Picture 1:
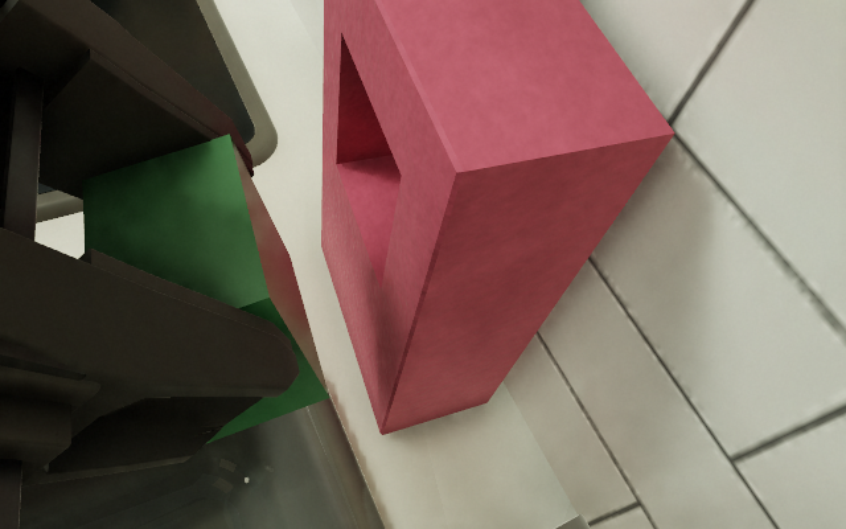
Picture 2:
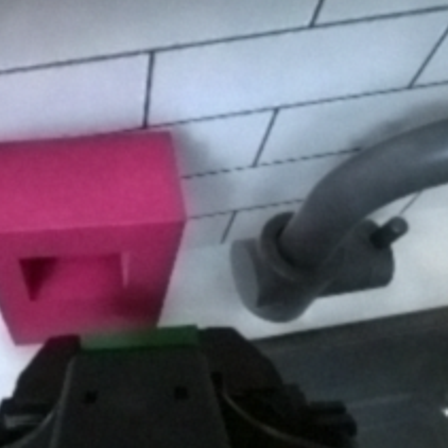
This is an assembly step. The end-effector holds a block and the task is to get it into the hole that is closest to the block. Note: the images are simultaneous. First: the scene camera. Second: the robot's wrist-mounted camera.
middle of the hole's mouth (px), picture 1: x=362, y=168
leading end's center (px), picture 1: x=282, y=272
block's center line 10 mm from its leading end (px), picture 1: x=229, y=290
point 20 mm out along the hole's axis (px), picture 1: x=266, y=185
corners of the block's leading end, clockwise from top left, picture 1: x=229, y=133, x=290, y=256, x=329, y=397, x=269, y=297
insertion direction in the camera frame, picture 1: [0.93, -0.21, 0.30]
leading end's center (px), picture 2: x=139, y=333
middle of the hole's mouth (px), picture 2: x=75, y=278
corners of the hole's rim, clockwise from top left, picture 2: x=18, y=258, x=129, y=251, x=125, y=295, x=30, y=301
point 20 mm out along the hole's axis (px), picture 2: x=79, y=332
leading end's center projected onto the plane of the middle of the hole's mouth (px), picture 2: x=132, y=275
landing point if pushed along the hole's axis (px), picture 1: x=392, y=248
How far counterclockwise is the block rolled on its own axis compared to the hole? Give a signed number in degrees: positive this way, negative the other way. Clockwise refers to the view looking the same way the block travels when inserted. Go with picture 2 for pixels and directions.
6
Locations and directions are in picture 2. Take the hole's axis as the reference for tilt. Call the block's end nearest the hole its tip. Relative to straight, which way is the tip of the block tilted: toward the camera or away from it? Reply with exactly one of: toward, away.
toward
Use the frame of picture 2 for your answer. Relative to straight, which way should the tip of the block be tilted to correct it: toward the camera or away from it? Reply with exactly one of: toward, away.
away
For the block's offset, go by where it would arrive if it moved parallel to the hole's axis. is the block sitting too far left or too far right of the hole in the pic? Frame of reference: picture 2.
too far right
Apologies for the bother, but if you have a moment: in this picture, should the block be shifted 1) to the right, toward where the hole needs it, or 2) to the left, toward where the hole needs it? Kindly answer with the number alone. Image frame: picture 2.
2
